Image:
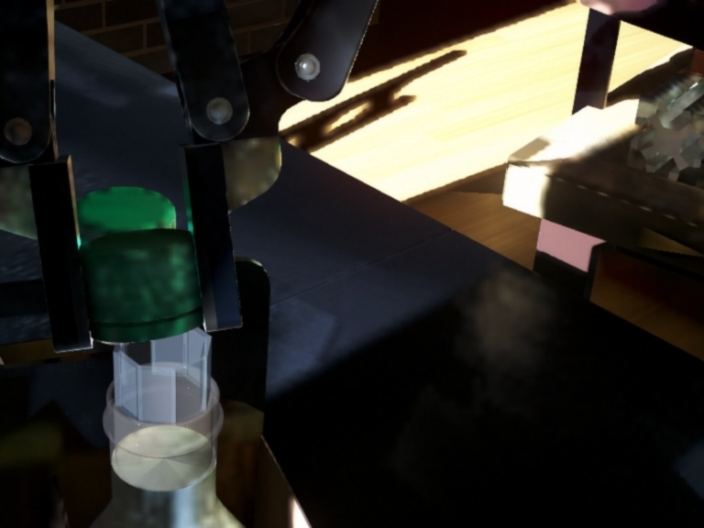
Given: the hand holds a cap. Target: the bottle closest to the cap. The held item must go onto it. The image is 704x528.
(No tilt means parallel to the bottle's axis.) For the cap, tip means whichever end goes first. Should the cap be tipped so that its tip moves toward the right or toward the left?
Its tip should move toward the left.
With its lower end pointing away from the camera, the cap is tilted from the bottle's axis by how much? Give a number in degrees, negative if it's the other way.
-16.9
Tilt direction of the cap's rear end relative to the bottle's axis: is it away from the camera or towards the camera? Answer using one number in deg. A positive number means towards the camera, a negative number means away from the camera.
-16.9
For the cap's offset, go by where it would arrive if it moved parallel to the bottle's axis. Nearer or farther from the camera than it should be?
nearer
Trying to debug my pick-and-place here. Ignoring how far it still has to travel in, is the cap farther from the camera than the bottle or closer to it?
Closer
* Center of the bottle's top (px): (162, 344)
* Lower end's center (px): (147, 324)
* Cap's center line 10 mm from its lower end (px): (141, 277)
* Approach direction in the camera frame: [-0.07, 0.87, 0.50]
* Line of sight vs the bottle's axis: 56.2 degrees
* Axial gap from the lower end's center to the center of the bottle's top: 5.6 mm
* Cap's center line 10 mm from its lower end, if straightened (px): (146, 282)
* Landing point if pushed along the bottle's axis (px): (147, 346)
